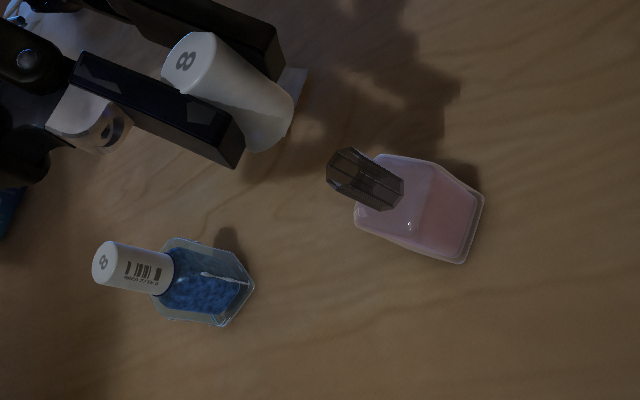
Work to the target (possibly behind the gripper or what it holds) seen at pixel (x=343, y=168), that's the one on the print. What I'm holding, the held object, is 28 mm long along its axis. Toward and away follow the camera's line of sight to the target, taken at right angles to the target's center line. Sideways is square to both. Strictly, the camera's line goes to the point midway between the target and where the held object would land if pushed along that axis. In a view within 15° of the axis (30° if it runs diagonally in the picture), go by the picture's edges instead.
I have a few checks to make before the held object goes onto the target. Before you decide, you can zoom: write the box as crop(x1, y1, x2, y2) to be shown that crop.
crop(90, 0, 410, 320)
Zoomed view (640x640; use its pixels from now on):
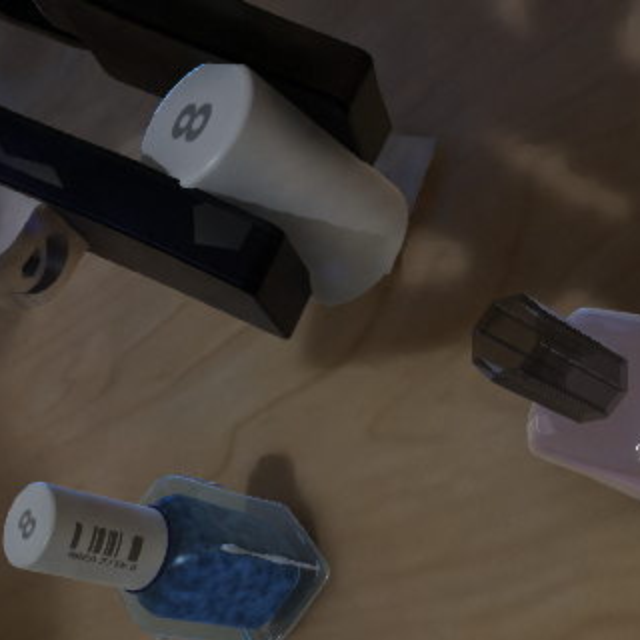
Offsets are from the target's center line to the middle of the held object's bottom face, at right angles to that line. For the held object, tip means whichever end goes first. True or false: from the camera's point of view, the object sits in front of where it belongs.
False
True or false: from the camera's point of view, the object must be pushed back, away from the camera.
False
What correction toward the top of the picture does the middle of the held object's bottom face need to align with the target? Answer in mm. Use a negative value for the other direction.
-1
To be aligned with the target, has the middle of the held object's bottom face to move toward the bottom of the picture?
Yes
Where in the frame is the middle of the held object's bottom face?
(352, 242)
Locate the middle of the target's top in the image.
(506, 337)
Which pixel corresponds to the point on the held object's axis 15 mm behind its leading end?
(270, 181)
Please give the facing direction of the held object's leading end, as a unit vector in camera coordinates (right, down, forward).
[0.57, 0.38, 0.73]
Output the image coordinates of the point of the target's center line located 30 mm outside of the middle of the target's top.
(366, 261)
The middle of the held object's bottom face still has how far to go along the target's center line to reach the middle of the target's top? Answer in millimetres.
30 mm
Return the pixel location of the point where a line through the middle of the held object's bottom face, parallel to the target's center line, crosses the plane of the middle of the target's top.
(491, 318)
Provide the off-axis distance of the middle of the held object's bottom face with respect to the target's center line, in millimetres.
5
